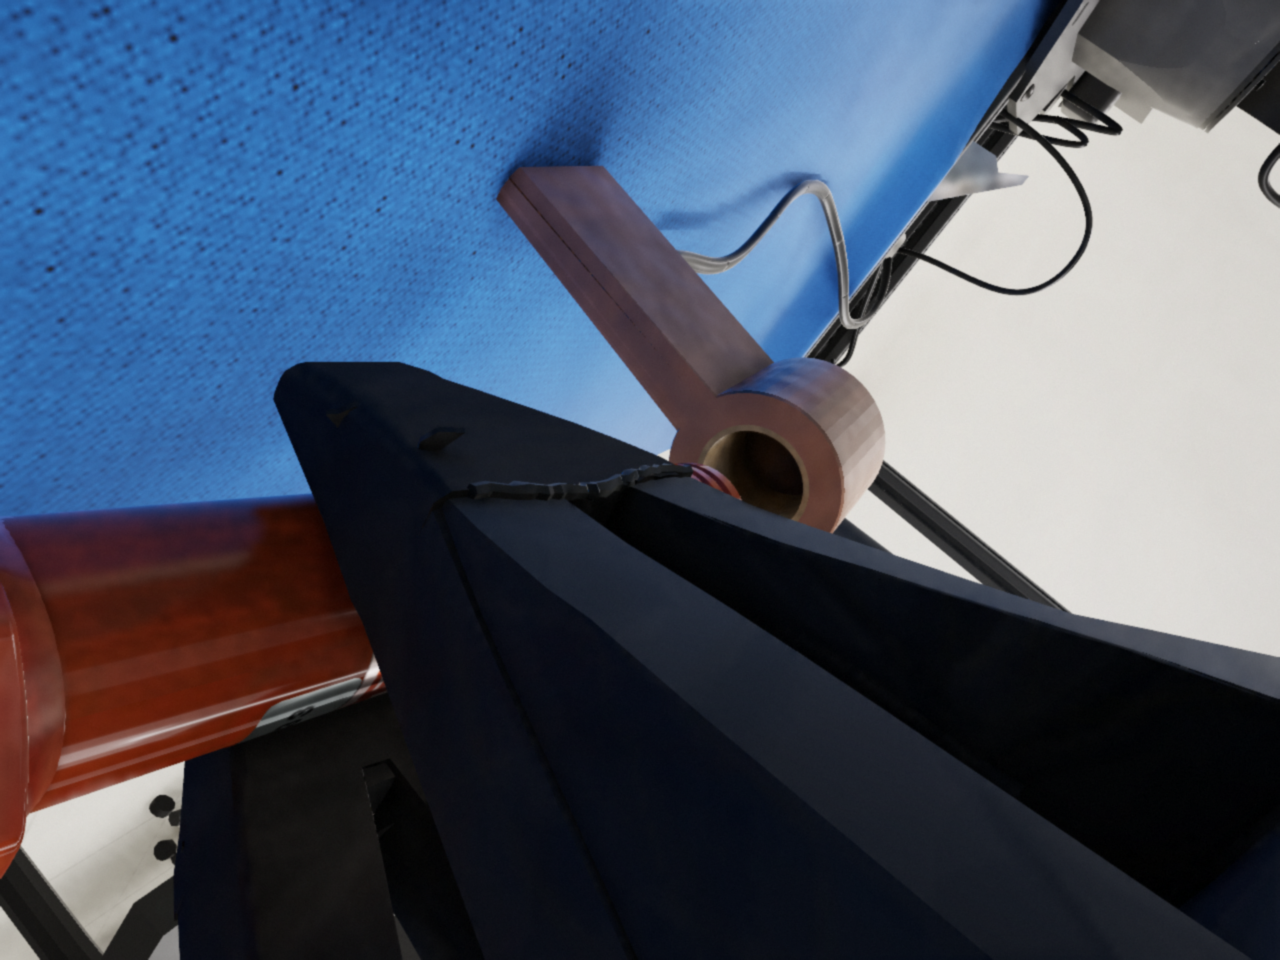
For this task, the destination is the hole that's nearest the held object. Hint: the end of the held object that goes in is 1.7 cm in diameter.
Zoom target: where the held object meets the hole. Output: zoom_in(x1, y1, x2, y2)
zoom_in(600, 300, 940, 640)
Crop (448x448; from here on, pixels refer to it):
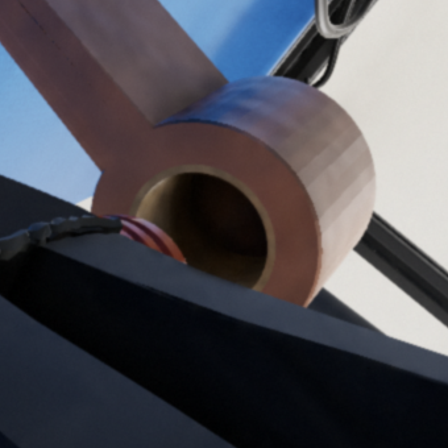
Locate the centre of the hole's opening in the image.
x=199, y=240
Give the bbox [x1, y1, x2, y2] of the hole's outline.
[134, 172, 267, 306]
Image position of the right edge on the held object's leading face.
x=197, y=310
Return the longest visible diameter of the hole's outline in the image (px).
142 px
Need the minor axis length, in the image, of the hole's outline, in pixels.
125 px
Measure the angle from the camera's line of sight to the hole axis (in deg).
28°
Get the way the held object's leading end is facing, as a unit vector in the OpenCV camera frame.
[0.52, -0.05, 0.85]
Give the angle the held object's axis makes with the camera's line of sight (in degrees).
29°
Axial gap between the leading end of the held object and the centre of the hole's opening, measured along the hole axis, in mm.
32.9 mm
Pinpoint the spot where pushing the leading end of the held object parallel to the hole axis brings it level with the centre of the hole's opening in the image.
x=228, y=206
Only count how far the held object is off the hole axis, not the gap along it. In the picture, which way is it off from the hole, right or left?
right
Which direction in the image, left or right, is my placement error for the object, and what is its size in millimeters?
Right, 3.8 mm
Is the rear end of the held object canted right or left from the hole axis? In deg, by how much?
left, 5°
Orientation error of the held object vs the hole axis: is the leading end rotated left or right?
right
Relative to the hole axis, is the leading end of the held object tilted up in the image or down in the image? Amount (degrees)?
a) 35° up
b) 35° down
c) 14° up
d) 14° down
d
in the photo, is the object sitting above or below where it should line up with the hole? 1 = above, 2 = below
1
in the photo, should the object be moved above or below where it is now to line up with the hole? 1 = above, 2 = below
2
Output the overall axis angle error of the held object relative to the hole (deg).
15°
